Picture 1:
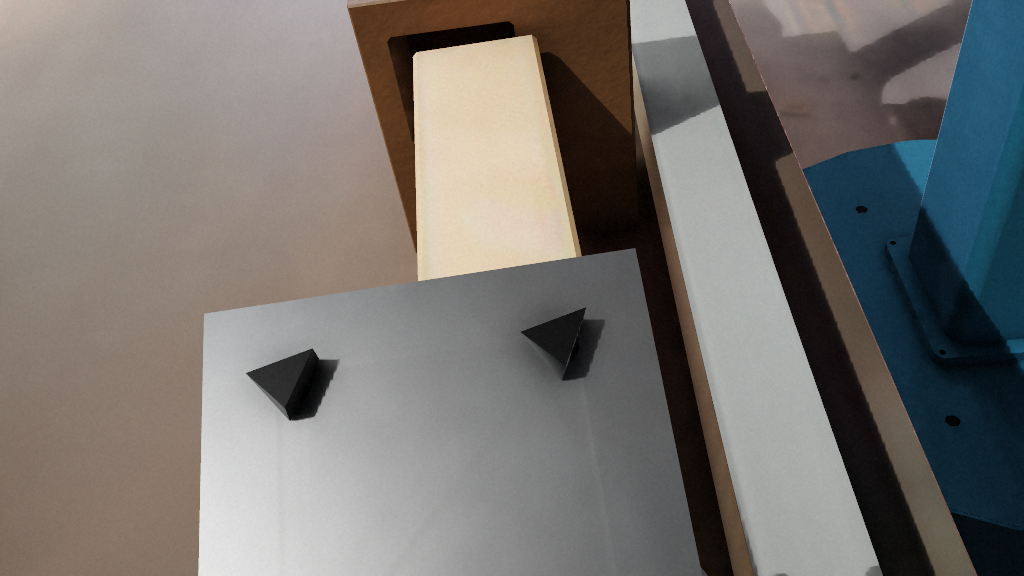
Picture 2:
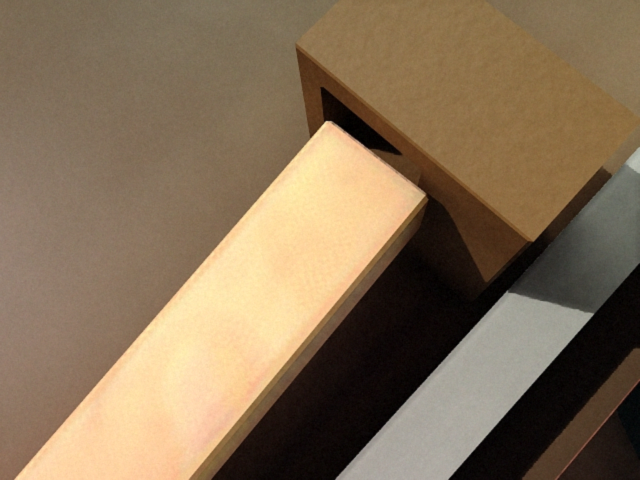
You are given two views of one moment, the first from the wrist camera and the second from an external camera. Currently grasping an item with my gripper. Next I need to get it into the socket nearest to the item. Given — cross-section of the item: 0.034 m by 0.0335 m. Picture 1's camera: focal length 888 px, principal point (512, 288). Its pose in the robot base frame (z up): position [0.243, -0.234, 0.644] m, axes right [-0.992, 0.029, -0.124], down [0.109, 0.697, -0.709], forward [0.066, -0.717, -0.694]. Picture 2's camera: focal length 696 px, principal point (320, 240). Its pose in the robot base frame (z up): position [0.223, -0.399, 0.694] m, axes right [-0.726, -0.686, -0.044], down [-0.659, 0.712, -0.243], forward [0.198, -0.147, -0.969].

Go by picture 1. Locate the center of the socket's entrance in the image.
(460, 85)

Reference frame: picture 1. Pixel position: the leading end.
(482, 95)

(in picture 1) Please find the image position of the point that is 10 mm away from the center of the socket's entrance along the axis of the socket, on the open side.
(459, 105)

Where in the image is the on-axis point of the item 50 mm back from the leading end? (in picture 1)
(496, 212)

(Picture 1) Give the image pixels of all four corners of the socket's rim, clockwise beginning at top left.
(386, 37), (513, 20), (528, 129), (412, 144)

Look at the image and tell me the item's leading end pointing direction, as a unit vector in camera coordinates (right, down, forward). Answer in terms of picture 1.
[-0.09, -0.72, 0.69]

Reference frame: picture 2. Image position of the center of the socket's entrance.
(368, 152)

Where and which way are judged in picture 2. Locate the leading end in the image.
(377, 175)

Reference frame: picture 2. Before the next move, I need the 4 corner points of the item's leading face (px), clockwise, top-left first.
(327, 116), (431, 195), (420, 226), (334, 159)

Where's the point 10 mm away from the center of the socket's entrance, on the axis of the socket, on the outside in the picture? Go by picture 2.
(343, 177)

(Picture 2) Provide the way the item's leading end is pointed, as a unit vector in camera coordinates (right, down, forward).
[0.64, -0.76, 0.12]

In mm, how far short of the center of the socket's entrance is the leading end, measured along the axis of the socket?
2.8 mm

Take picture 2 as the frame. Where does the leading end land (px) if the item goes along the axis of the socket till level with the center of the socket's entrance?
(384, 168)

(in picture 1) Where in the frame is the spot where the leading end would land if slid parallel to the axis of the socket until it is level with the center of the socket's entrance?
(482, 89)

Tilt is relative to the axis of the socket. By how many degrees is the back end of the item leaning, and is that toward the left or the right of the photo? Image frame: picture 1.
4°, toward the right.

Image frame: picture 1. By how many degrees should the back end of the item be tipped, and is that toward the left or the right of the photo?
4°, toward the left.

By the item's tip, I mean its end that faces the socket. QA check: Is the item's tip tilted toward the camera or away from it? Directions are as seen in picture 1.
The tip is tilted 2° toward the camera.

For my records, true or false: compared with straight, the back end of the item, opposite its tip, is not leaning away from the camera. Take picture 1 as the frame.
False

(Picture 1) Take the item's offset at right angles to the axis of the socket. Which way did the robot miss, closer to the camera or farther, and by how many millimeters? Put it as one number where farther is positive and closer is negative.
+1.2 mm

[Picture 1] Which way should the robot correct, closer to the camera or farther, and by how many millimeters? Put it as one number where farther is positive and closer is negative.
-1.2 mm

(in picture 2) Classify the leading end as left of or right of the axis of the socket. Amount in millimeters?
right, 6.3 mm

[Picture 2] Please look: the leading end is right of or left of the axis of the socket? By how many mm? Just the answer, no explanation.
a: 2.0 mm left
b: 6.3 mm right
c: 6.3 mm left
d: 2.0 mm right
b
